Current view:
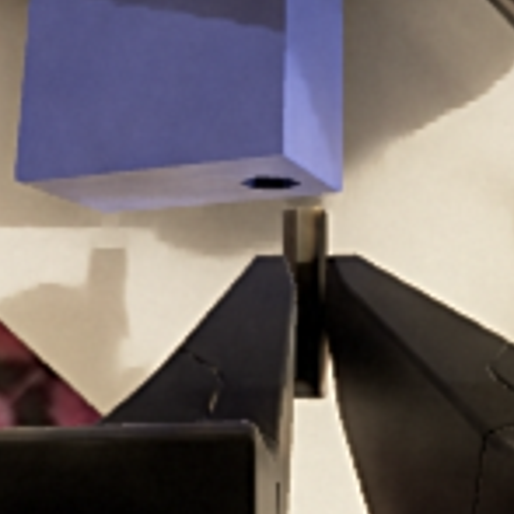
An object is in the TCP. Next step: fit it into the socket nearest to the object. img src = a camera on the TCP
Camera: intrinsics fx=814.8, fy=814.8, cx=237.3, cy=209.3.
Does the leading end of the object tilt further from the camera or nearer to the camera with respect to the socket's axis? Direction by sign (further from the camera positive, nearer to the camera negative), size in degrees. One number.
-2

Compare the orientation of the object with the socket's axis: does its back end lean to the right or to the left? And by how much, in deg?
0°

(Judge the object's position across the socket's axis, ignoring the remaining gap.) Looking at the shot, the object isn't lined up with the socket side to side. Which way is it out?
Right

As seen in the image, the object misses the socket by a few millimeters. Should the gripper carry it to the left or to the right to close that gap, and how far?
To the left, 4.9 mm

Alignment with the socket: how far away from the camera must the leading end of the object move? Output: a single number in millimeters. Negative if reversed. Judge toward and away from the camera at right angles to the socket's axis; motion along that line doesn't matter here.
-4.1

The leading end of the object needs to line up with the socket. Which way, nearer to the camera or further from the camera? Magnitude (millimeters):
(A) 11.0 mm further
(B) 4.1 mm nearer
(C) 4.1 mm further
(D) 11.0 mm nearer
B
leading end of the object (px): (305, 209)
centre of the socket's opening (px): (270, 183)
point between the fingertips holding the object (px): (298, 292)
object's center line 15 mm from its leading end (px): (305, 316)
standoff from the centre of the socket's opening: 2.6 mm
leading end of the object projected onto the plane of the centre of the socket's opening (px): (305, 190)
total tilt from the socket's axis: 2°
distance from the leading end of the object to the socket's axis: 6.4 mm
